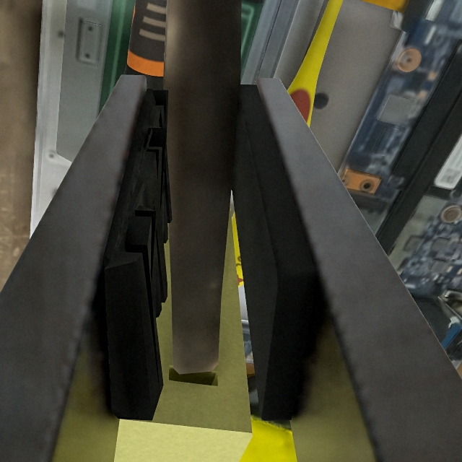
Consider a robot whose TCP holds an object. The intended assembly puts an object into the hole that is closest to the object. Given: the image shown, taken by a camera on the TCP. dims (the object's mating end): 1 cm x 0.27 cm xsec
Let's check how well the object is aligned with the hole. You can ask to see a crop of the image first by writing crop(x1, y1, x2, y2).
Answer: crop(110, 260, 280, 430)
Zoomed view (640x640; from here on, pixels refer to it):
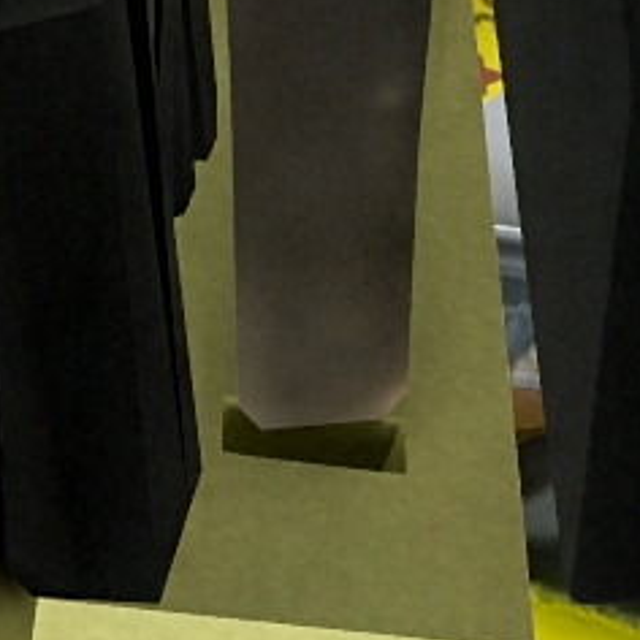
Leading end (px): (320, 410)
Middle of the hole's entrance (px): (315, 435)
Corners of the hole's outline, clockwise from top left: (224, 395), (404, 418), (406, 475), (221, 452)
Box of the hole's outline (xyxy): [221, 395, 406, 475]
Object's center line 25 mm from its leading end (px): (327, 89)
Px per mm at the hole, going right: 16.2
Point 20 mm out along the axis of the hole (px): (396, 213)
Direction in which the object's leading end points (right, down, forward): [-0.06, 0.82, 0.56]
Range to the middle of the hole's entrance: 12.2 cm
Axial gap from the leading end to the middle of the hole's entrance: 4.4 mm
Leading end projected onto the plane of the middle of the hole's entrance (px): (304, 455)
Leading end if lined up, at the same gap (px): (331, 390)
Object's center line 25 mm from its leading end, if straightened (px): (429, 111)

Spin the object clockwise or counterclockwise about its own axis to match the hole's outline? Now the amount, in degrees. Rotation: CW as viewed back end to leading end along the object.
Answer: Clockwise, 5°

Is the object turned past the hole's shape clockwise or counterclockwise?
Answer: counterclockwise

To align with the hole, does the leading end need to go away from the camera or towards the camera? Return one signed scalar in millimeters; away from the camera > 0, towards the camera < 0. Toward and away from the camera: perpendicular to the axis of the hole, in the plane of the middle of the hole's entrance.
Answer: 1.7

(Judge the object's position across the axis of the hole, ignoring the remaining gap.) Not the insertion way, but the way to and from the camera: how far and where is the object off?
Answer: 1.7 mm too close to the camera

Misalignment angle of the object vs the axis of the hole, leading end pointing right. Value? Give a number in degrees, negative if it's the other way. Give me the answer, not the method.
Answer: 12

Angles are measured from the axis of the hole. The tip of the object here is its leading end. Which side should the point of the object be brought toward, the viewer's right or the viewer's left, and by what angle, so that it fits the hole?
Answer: The viewer's left, 12°

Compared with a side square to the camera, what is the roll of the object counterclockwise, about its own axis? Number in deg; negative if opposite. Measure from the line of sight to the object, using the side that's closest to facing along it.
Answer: 6
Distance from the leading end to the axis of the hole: 1.7 mm
